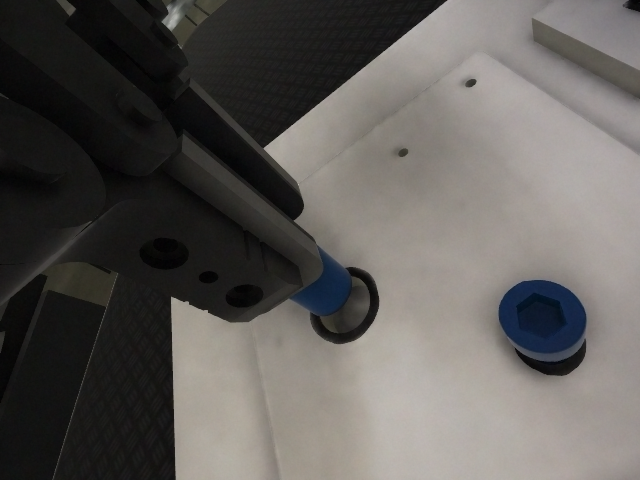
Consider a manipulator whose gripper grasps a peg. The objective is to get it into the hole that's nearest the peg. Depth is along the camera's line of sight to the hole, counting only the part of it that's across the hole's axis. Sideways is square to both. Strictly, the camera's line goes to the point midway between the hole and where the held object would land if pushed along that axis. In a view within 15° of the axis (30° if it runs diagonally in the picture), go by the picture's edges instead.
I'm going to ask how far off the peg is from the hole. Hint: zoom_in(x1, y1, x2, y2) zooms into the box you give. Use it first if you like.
zoom_in(270, 230, 410, 370)
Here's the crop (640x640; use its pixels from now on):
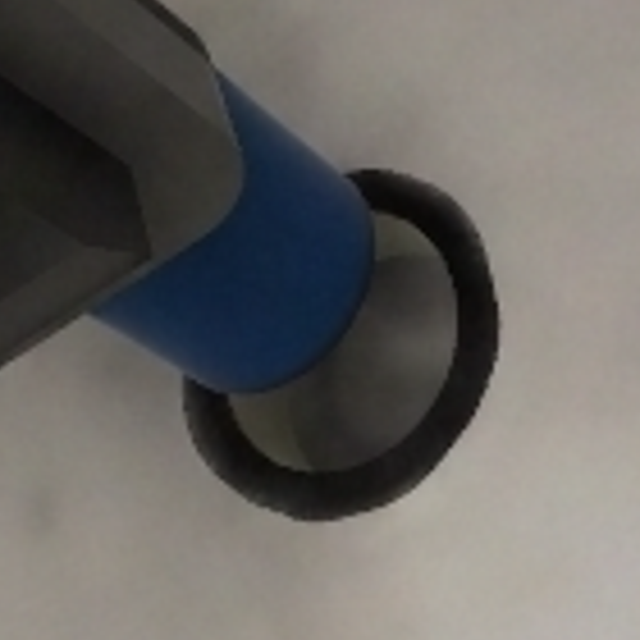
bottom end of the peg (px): [271, 277]
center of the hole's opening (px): [333, 335]
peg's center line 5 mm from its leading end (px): [225, 244]
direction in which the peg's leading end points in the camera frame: [0.57, 0.49, 0.66]
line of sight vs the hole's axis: 33.9 degrees
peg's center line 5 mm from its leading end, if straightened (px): [229, 250]
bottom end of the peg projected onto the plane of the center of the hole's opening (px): [306, 300]
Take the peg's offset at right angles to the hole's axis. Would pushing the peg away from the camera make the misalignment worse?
Yes
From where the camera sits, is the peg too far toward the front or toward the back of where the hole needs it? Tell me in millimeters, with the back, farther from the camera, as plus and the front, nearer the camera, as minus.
+3.1 mm
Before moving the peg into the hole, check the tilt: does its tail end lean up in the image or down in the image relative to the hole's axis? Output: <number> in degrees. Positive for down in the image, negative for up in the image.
-2.2
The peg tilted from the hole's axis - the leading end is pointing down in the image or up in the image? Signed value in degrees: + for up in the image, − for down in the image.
-2.2
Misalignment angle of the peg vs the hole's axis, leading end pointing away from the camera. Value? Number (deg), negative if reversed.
-5.7
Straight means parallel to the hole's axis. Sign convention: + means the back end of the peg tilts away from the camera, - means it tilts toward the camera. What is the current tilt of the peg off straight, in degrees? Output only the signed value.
+5.7
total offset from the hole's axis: 3.3 mm
